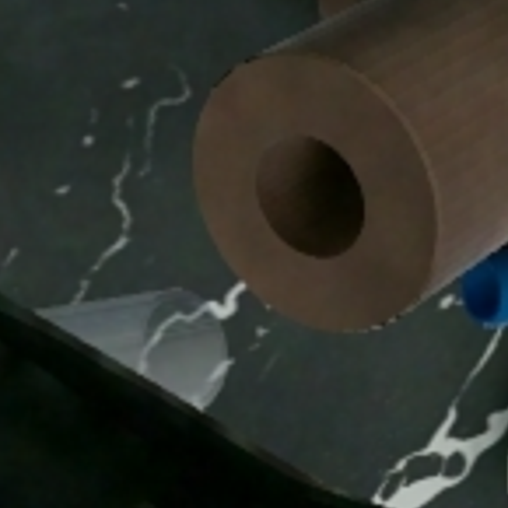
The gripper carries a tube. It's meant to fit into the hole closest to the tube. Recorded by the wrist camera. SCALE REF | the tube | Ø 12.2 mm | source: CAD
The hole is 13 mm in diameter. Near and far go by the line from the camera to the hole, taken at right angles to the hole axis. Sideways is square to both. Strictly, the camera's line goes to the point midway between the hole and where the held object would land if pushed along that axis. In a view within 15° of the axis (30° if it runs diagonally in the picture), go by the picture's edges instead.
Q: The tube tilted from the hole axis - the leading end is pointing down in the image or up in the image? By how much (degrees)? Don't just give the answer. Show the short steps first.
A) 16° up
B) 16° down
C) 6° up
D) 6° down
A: Leading end at [181, 349]
10 mm back along its center line: [108, 363]
If it were straight, that would be at [116, 391]
The difference has a component of 28.4 px up in the image
At about 10.5 px/mm, that's 28.4 / 10.5 = 2.7 mm
Its rear end leans asin(2.7 / 10) = 16° that way, so its leading end points down in the image
So: B

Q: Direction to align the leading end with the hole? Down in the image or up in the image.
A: up

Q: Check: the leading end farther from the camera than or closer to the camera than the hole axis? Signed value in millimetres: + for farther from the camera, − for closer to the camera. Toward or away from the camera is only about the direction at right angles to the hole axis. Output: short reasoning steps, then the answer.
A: Leading end at [181, 349], hole at [308, 197]
Gap along the axis ≈ 14.9 mm
Pushed straight in, it lands at [271, 292]
Its miss has a component of 82.9 px farther from the camera
Scale that way ≈ 7.29 px/mm
Offset = 82.9 / 7.29 = 11.4 mm
So: 11.4

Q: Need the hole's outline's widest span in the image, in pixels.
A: 132

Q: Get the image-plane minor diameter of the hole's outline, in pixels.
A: 99

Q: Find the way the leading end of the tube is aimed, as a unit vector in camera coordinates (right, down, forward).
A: [0.75, -0.13, 0.65]

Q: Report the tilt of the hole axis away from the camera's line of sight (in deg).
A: 42
